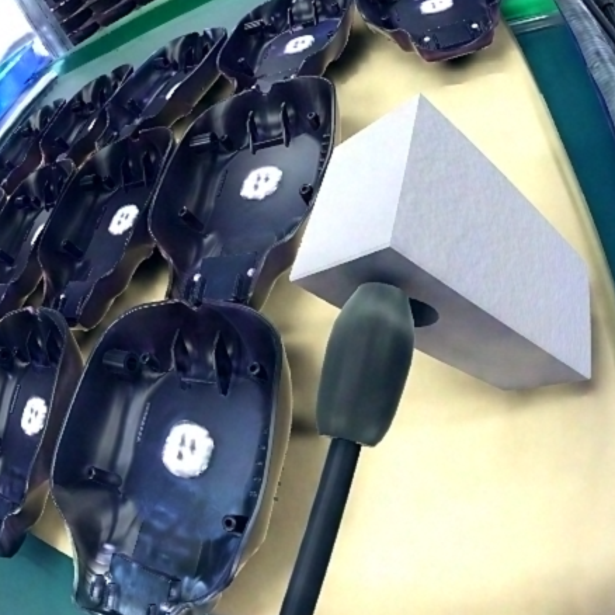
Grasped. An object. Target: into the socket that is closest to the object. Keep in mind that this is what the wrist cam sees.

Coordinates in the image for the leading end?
(383, 294)
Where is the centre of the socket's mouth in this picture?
(400, 312)
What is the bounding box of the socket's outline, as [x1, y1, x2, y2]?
[363, 295, 438, 327]
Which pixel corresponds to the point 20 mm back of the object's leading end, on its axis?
(358, 401)
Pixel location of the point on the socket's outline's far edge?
(397, 325)
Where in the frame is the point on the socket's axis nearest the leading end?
(399, 320)
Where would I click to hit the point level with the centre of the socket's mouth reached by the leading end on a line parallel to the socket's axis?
(385, 285)
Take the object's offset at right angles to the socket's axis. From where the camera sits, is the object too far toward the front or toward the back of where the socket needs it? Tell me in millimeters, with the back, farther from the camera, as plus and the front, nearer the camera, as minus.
-11 mm
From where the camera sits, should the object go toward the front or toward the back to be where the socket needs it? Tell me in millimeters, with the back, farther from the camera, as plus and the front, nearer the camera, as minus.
+11 mm
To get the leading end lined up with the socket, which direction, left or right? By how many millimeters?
4 mm right
